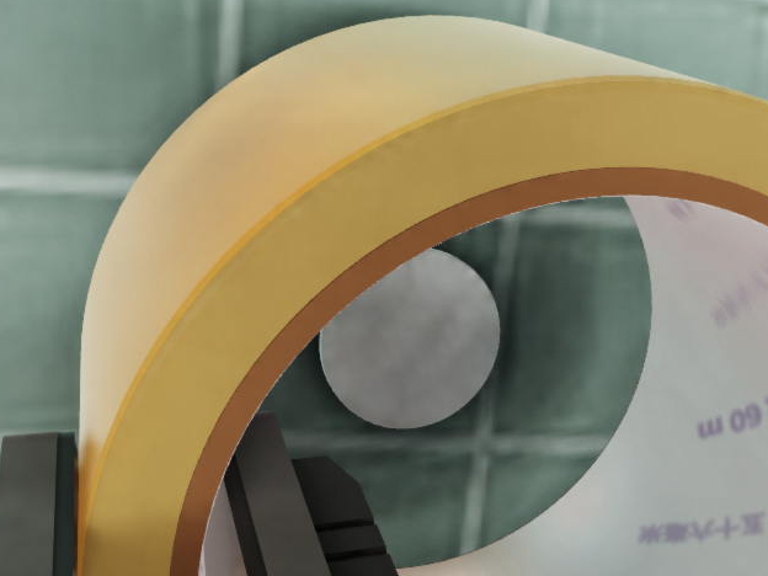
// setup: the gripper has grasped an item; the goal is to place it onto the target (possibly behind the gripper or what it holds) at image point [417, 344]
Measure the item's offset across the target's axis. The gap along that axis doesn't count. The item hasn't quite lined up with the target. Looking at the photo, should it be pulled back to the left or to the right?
It should be pulled back to the right.

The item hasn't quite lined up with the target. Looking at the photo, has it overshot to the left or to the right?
It has overshot to the left.

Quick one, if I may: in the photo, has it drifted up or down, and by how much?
Up, 2.2 mm

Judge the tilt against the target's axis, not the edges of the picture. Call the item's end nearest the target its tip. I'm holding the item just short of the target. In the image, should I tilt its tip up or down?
Down
